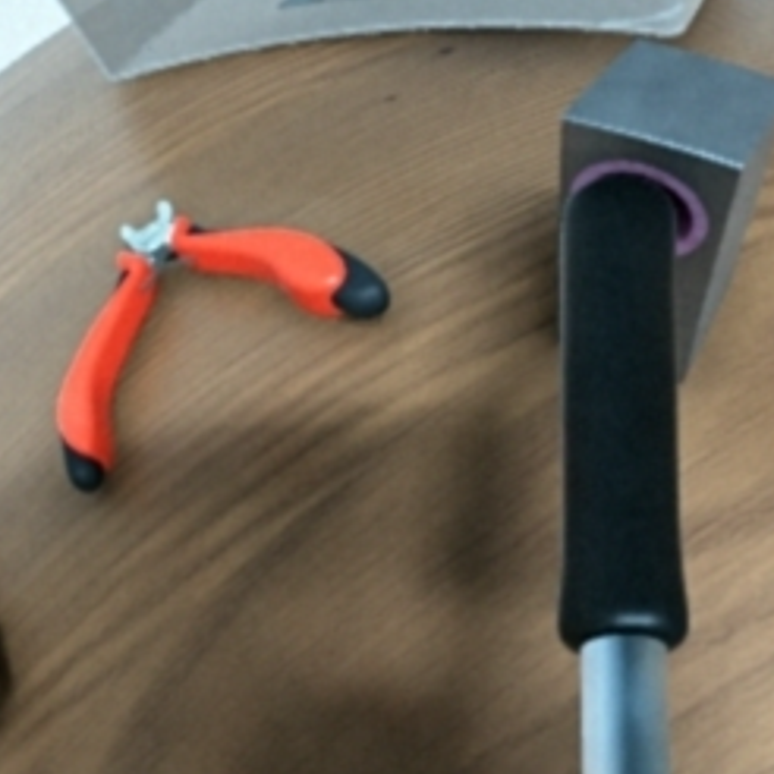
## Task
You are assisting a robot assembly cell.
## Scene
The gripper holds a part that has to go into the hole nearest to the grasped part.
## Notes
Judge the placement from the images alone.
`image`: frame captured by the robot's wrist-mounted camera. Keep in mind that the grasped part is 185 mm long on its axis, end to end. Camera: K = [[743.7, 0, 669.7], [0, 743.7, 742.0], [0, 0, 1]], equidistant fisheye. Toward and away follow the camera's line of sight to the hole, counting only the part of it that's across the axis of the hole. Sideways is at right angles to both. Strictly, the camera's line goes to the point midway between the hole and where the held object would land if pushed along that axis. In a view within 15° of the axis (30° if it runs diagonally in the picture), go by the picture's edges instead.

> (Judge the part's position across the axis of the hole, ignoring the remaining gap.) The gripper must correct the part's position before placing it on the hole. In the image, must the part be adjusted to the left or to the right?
To the right
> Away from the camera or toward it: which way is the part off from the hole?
toward
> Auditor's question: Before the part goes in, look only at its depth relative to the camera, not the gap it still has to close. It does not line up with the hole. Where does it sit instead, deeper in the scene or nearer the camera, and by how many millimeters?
Nearer the camera, 2.8 mm
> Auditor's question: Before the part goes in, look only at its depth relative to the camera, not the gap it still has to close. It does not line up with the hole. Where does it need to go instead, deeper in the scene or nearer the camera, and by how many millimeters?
Deeper in the scene, 2.8 mm
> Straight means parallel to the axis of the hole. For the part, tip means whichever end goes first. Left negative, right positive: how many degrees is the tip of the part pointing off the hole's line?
-20°
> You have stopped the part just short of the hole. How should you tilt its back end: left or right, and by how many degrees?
Left, 20°
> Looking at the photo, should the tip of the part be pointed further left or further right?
It should be pointed further right.
